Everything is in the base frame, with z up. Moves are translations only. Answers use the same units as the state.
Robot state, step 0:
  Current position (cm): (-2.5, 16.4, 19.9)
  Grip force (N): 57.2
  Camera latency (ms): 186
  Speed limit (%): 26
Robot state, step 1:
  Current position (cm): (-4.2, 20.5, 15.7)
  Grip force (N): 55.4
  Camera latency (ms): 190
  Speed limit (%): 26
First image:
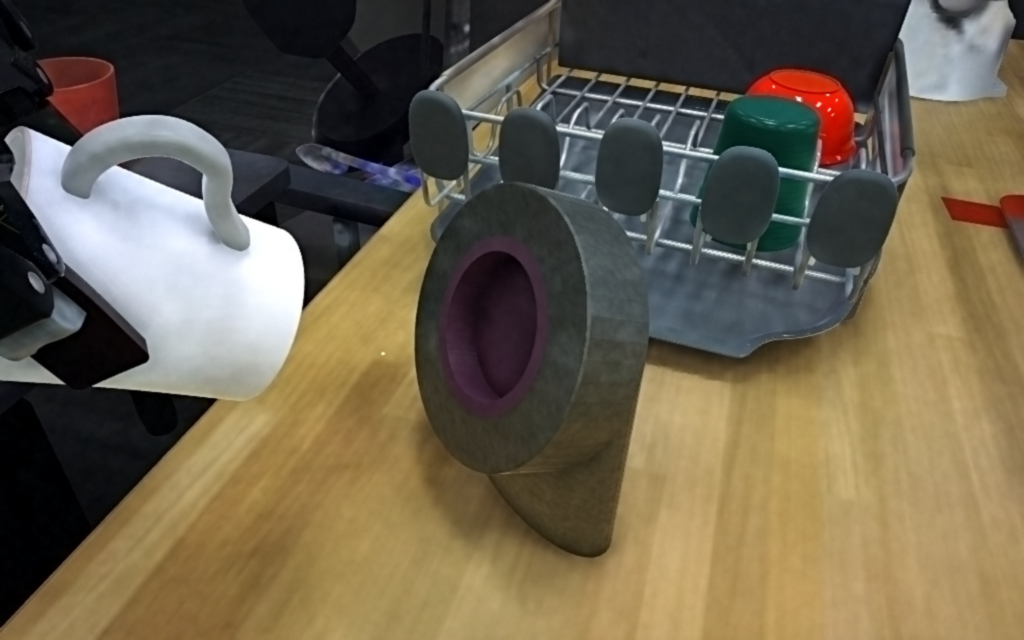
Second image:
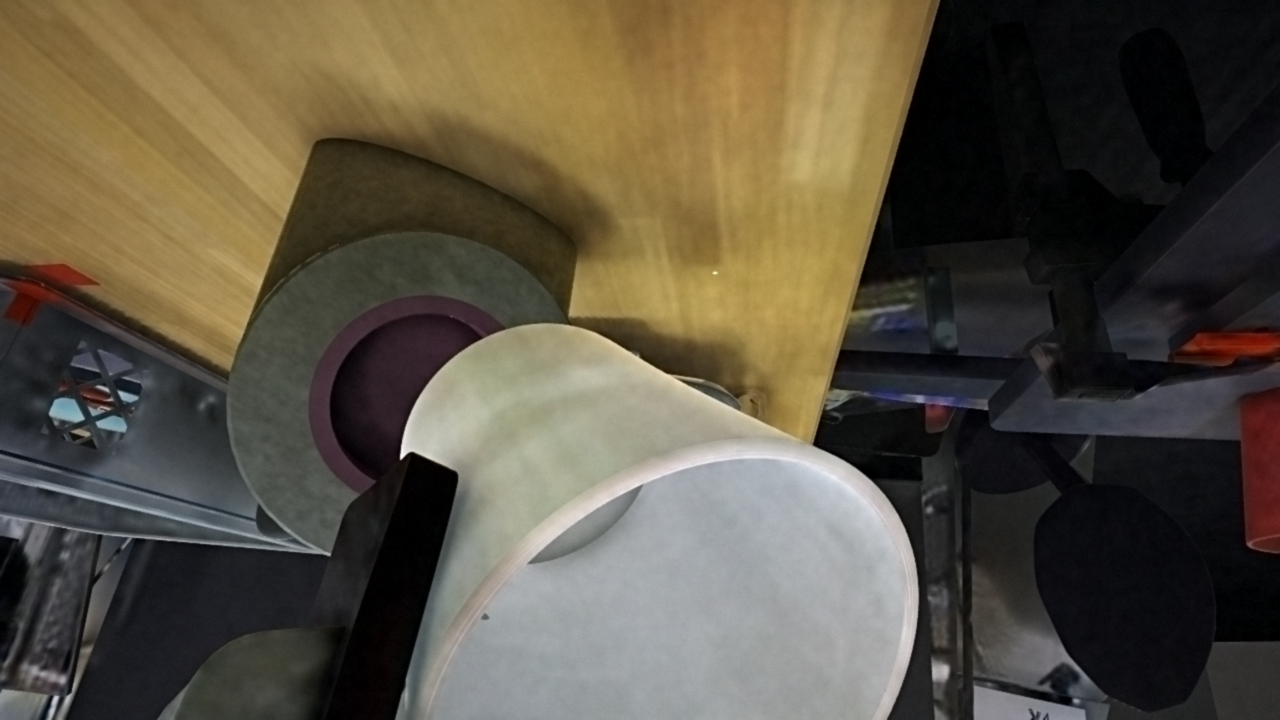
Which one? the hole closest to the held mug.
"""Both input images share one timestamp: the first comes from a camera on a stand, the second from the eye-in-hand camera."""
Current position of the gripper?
(-4.2, 20.5, 15.7)
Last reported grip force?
55.4 N
